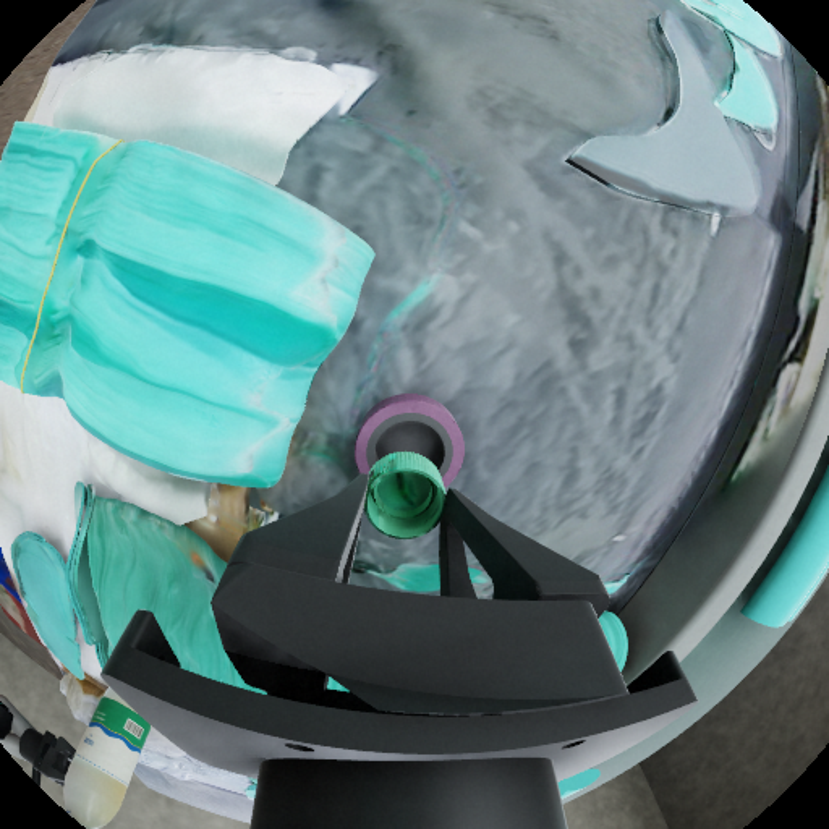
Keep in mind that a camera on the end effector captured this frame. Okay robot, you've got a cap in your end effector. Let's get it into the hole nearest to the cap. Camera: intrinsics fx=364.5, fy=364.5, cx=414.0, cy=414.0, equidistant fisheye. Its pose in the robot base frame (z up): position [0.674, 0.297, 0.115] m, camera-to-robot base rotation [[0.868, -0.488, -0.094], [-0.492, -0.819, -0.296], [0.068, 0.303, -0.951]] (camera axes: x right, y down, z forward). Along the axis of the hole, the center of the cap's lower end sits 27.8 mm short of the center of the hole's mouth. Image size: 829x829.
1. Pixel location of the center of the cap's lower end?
(403, 486)
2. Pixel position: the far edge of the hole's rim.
(413, 484)
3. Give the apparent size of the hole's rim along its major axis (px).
70 px
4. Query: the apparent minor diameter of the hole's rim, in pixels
64 px
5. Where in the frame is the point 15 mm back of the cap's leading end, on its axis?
(405, 503)
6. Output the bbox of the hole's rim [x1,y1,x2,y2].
[374, 420, 444, 485]
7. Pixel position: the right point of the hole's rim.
(444, 450)
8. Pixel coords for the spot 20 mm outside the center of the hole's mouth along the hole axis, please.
(412, 472)
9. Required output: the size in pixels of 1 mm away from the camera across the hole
1.9
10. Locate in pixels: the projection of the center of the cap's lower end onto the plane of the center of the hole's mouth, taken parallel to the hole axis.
(401, 458)
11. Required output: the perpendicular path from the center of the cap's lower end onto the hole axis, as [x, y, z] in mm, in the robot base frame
[4.6, -0.3, 0.0]
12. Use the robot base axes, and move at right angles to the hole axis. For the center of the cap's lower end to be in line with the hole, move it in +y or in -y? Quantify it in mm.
-y, 0.3 mm
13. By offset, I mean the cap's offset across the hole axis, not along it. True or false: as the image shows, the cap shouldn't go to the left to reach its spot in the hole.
True
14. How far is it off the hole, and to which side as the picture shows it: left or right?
4.3 mm to the left
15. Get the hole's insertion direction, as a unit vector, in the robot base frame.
[0.00, 0.00, -1.00]
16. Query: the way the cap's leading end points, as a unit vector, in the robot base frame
[-0.02, -0.05, -1.00]
